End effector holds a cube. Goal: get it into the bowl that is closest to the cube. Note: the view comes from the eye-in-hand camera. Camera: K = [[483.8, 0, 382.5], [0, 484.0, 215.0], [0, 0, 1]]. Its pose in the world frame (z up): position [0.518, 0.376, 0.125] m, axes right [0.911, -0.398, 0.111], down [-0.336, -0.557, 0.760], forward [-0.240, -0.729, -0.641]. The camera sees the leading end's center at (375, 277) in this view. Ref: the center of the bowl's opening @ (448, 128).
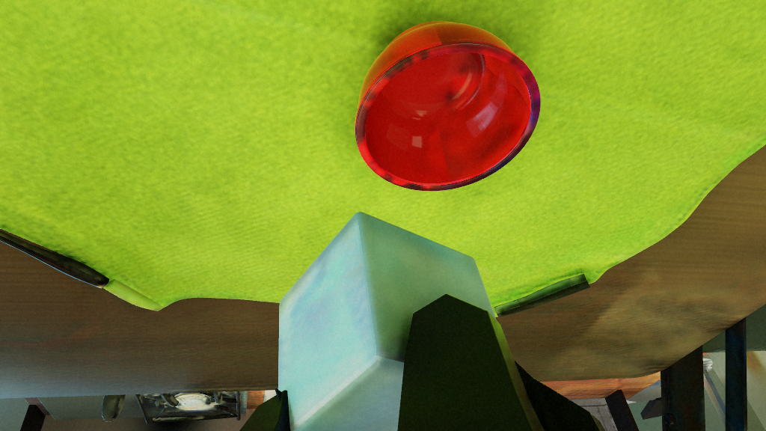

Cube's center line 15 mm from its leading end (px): (389, 360)
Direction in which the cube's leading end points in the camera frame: [-0.14, -0.70, 0.70]
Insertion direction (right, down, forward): [-0.11, -0.76, 0.64]
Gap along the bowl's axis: 50.5 mm
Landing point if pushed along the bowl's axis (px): (353, 94)
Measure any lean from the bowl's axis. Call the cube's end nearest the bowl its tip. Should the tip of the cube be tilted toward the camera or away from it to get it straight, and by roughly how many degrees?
Toward the camera, 5°
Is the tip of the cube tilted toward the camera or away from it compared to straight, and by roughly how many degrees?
Away from the camera, 5°
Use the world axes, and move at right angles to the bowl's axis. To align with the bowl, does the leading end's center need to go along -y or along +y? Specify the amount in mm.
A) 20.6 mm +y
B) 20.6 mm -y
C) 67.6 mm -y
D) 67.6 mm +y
B
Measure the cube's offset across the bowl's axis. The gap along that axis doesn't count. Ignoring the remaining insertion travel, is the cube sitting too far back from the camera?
No.
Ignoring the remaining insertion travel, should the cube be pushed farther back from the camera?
Yes.
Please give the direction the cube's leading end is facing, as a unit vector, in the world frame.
[-0.06, -0.07, -1.00]
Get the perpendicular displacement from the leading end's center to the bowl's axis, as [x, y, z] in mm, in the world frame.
[16.6, -20.6, 0.0]
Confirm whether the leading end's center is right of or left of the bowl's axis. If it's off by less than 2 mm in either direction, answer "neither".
Left
